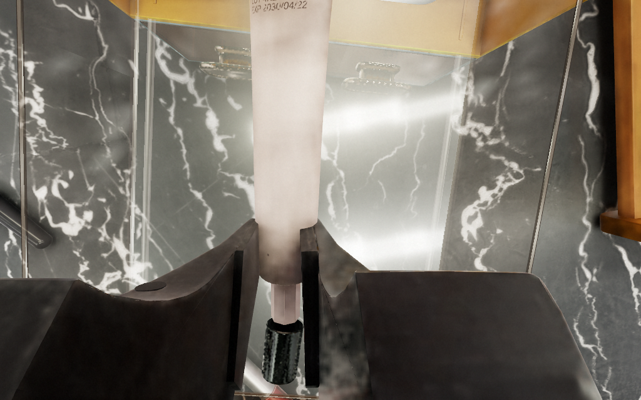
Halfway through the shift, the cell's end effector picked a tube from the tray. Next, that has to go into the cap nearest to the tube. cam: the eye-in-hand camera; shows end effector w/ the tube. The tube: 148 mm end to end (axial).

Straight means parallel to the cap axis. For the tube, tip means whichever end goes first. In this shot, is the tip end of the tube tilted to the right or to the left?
It's tilted to the right.
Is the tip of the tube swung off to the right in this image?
Yes.
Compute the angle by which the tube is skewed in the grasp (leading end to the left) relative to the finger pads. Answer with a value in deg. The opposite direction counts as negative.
1
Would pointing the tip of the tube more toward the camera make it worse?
No
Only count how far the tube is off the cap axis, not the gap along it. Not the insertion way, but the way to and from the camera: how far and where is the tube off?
1.6 mm too close to the camera
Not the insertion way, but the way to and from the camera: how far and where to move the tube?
1.6 mm farther from the camera
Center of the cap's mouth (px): (285, 324)
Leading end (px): (285, 315)
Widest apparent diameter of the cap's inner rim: 31 px
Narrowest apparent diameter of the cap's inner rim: 15 px
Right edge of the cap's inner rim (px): (300, 325)
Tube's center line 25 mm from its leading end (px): (286, 267)
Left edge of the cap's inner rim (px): (269, 322)
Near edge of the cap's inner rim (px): (284, 332)
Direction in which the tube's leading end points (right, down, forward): [-0.04, 0.95, 0.30]
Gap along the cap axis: 5.0 mm
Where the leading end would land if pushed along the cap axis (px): (284, 326)
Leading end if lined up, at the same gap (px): (286, 314)
